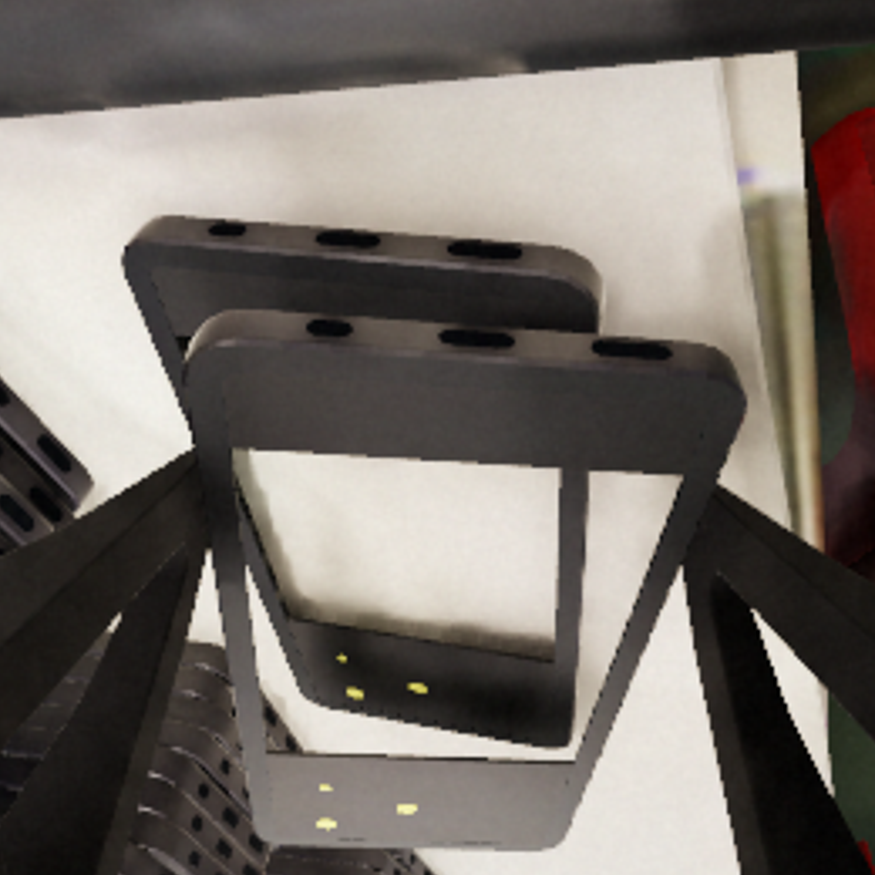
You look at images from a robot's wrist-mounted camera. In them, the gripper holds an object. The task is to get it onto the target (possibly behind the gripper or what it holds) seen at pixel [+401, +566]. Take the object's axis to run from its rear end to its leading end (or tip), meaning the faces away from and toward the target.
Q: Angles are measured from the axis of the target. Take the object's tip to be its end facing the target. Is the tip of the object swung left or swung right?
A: It's swung left.
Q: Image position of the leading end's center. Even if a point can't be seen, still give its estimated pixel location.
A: (433, 648)
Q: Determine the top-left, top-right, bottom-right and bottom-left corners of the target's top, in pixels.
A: (100, 232), (606, 275), (572, 756), (302, 706)
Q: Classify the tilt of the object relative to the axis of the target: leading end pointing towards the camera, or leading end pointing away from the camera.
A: Away
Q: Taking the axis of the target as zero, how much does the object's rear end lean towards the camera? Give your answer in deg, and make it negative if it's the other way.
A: 6
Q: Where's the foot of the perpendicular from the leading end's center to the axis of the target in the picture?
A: (380, 636)
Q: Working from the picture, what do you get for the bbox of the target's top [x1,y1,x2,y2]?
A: [100, 232, 606, 756]
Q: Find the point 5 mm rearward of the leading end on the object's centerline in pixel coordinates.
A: (433, 673)
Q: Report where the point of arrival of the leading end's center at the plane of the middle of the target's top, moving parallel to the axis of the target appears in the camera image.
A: (451, 577)
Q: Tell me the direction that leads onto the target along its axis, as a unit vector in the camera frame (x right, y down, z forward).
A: [0.19, -0.66, 0.73]
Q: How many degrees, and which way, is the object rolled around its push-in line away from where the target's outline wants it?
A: 8° clockwise.
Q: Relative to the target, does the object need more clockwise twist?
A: No.
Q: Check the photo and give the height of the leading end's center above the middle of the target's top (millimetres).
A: 16 mm
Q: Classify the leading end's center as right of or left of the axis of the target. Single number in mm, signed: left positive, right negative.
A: -11
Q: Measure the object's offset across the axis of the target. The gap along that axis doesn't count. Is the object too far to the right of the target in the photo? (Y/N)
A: Y
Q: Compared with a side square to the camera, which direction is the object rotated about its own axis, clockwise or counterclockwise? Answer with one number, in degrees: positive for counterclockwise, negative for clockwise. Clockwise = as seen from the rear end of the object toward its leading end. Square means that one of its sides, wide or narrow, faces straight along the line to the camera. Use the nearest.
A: -3
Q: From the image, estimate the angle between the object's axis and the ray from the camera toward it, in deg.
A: 60°
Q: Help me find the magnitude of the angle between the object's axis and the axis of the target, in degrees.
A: 12°
